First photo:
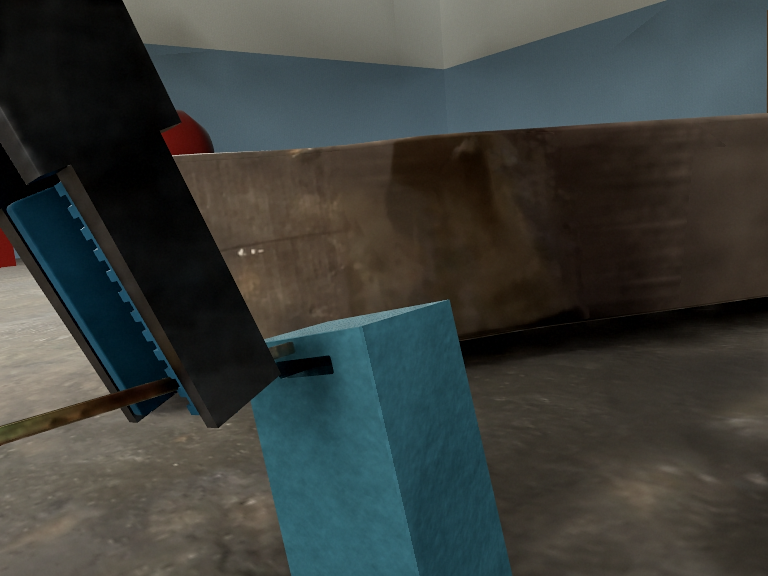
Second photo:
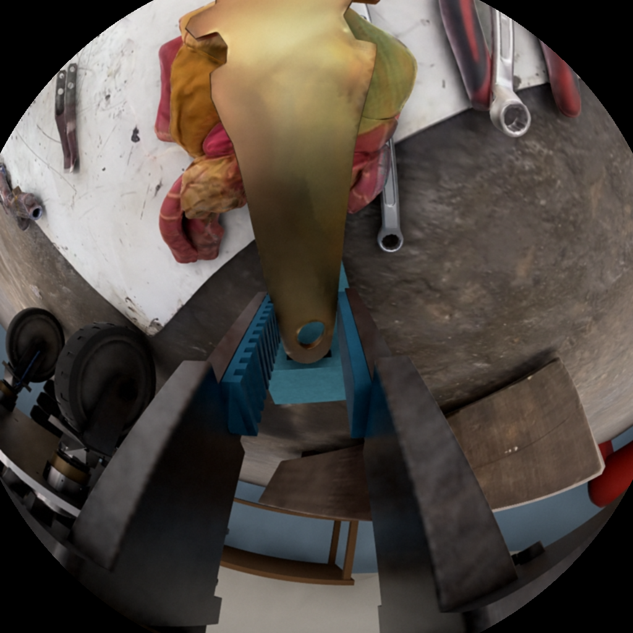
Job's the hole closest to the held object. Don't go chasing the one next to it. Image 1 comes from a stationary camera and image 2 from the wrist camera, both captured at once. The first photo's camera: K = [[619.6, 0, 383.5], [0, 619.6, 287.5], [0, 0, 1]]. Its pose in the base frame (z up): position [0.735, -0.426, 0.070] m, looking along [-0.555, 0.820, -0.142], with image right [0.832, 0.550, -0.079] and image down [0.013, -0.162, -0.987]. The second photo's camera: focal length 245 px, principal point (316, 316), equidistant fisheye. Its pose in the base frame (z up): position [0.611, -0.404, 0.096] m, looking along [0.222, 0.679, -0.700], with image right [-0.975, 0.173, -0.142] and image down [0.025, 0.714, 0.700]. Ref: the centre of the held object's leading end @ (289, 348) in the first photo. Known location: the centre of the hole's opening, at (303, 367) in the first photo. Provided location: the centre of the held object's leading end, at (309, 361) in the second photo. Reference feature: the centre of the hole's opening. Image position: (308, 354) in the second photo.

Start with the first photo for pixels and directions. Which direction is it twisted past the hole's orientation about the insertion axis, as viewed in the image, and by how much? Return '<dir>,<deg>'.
counterclockwise,6
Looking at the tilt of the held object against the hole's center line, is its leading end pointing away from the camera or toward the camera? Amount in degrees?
1 deg toward
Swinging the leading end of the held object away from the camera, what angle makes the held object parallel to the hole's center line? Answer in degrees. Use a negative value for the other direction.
1
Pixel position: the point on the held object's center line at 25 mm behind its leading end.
(194, 377)
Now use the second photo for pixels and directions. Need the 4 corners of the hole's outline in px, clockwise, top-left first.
(286, 352), (330, 349), (331, 357), (286, 360)
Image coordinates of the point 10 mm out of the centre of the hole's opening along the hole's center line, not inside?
(307, 340)
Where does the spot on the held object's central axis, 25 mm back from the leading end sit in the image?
(304, 319)
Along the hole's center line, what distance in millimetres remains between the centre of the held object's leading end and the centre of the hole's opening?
2.6 mm
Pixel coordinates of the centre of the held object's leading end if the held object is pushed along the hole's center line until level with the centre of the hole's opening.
(309, 364)
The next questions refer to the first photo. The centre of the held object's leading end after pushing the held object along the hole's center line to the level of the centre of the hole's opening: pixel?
(298, 345)
